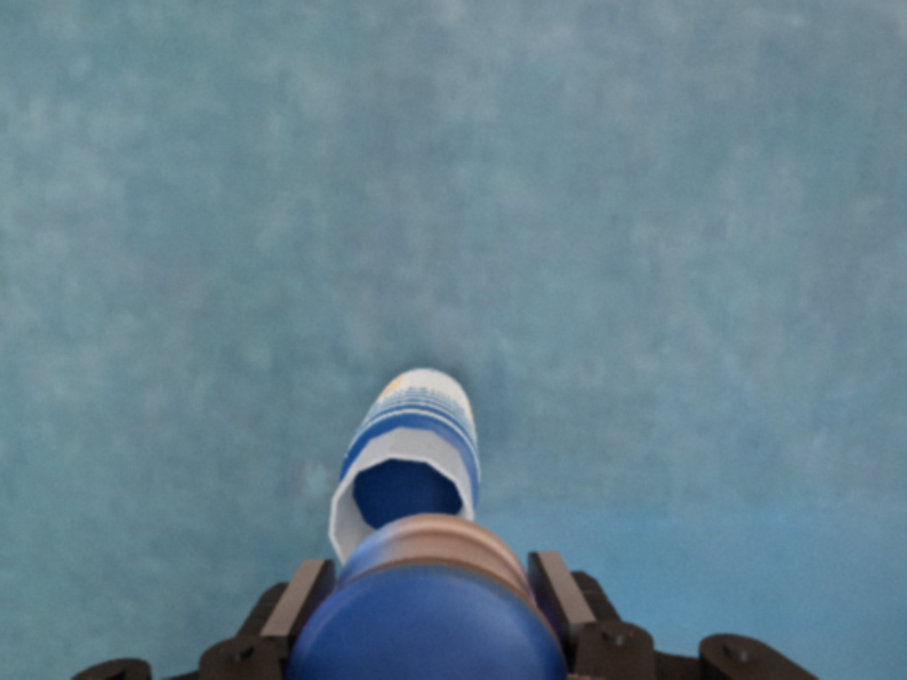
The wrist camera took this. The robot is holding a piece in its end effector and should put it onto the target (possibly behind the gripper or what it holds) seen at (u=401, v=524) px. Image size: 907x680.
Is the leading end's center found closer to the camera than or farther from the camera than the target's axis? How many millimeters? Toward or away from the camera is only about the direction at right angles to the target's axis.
farther, 8.2 mm
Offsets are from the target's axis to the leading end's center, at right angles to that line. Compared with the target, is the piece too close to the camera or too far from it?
Too far
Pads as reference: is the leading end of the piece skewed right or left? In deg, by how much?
right, 2 degrees
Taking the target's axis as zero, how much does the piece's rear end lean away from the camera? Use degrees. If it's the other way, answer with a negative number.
-5
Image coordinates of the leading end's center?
[433, 617]
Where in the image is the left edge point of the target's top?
[328, 515]
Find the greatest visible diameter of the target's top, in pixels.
146 px
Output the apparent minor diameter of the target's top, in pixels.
140 px
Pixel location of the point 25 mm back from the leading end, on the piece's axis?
[429, 673]
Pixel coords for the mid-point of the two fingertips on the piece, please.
[432, 603]
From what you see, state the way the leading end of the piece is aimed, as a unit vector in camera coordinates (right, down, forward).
[0.00, 0.02, 1.00]
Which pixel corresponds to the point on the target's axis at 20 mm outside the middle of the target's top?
[395, 553]
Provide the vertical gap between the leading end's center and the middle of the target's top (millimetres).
33.0 mm
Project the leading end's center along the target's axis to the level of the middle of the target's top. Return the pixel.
[436, 557]
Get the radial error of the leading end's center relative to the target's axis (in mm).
13.5 mm
